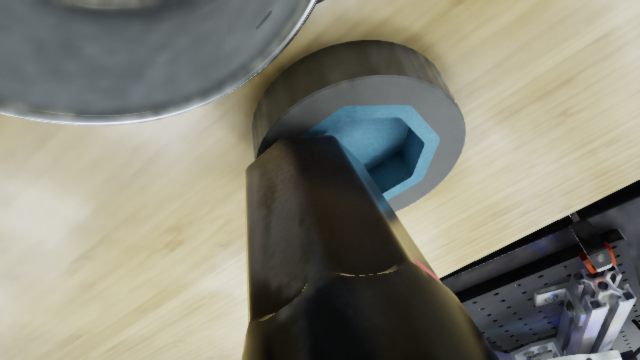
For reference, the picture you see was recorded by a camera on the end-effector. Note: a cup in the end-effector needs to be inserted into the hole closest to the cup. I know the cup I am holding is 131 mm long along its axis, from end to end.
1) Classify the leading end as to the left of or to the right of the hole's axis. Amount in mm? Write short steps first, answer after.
Leading end at (302, 182), hole at (362, 163)
Gap along the axis ≈ 6.8 mm
Pushed straight in, it lands at (300, 171)
Its miss has a component of 61.8 px to the left
Scale that way ≈ 2.25 px/mm
Offset = 61.8 / 2.25 = 27.5 mm
Answer: 27.5 mm left

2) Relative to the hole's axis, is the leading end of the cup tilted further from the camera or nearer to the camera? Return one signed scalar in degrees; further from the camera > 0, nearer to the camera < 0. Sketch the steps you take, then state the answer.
If it were straight, the cup would be seen about 50° from end-on
It's seen about 41° from end-on
Its tail end leans 50 - 41 = 9° nearer to the camera, so its leading end points further from the camera
Answer: 9
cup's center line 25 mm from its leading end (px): (315, 222)
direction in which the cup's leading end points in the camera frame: [-0.23, -0.62, 0.75]
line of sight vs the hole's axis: 50°
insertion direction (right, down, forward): [-0.16, -0.75, 0.64]
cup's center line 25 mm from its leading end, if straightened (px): (311, 230)
